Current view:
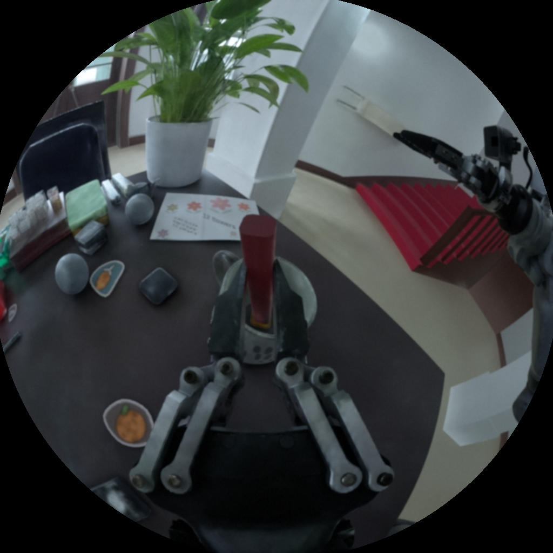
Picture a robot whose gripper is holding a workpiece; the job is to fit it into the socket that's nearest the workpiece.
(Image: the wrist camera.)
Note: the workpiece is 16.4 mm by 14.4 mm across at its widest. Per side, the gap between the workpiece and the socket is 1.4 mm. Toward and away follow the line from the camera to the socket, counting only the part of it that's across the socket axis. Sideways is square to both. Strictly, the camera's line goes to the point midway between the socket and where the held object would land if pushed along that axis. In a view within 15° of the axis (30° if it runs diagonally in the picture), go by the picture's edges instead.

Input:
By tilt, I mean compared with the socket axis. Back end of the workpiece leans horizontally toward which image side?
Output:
Left

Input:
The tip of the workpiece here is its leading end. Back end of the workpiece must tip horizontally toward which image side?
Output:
Right

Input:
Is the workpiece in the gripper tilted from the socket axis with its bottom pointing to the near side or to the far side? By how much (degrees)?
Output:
13 degrees to the far side

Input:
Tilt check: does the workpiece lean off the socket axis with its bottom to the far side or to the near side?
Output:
far side

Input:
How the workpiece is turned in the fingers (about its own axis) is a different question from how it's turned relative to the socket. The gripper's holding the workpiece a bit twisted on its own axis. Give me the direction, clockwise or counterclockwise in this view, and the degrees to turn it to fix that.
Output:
Counterclockwise, 12°

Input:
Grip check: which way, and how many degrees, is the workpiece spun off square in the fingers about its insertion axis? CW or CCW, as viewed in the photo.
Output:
CW 12°

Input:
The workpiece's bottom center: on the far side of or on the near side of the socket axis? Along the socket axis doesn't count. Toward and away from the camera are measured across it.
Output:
near side

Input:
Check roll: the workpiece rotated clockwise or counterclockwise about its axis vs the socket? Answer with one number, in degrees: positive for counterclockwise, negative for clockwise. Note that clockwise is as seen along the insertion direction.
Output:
-5

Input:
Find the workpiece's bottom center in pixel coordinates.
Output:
(262, 316)

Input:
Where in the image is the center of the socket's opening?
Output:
(261, 318)

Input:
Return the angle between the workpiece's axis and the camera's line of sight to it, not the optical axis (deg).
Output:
20

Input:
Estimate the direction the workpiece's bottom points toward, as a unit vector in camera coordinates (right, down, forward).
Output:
[-0.05, 0.53, 0.85]

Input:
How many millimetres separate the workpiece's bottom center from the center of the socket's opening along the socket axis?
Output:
18.4 mm

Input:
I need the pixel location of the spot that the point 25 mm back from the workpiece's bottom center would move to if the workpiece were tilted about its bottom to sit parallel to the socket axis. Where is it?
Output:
(269, 305)

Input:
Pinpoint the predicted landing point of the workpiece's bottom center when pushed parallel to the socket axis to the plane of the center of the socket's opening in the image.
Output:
(257, 323)
